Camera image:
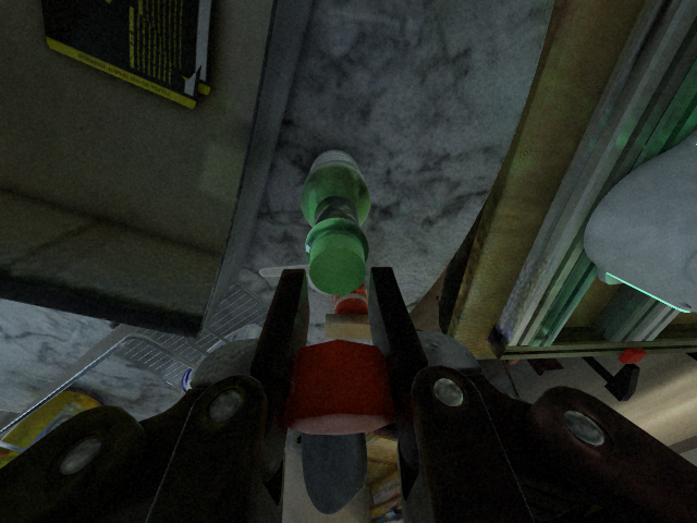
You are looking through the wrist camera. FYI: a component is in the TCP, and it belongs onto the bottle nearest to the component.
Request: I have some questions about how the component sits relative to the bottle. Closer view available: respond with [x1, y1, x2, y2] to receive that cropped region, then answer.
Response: [210, 180, 480, 450]
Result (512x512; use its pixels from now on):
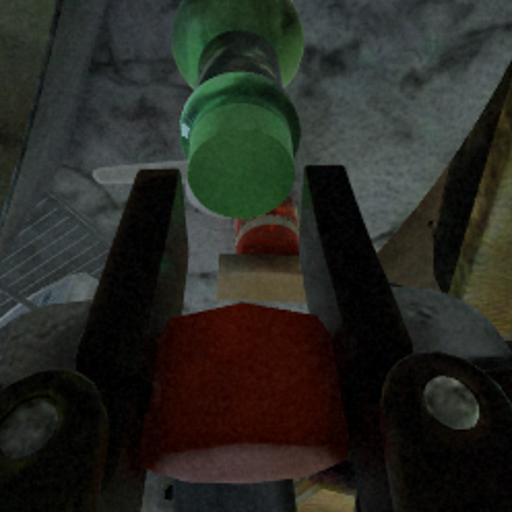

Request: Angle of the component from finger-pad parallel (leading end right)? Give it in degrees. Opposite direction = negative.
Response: 0

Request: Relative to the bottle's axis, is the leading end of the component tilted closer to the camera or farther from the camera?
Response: closer

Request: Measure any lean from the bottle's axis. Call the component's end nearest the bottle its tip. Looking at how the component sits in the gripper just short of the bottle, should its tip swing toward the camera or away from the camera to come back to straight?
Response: Its tip should swing 15° away from the camera.

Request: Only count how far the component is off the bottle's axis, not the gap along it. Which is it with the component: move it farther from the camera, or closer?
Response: Move it closer to the camera, 1.6 mm.

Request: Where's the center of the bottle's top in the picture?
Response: [241, 177]

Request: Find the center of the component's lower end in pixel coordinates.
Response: [244, 345]

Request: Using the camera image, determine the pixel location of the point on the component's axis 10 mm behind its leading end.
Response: [246, 431]

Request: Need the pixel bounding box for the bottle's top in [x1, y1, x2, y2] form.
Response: [187, 128, 295, 219]

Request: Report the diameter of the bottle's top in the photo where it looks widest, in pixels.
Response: 109 px

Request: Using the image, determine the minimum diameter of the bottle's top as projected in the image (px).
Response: 90 px

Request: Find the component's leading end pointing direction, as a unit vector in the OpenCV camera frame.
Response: [-0.04, -0.72, 0.69]

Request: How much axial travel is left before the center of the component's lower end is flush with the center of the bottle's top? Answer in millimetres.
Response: 37.8 mm

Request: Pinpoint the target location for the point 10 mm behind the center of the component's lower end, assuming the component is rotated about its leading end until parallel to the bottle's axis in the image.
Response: [246, 422]

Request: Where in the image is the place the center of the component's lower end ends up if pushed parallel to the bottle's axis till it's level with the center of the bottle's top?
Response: [240, 183]
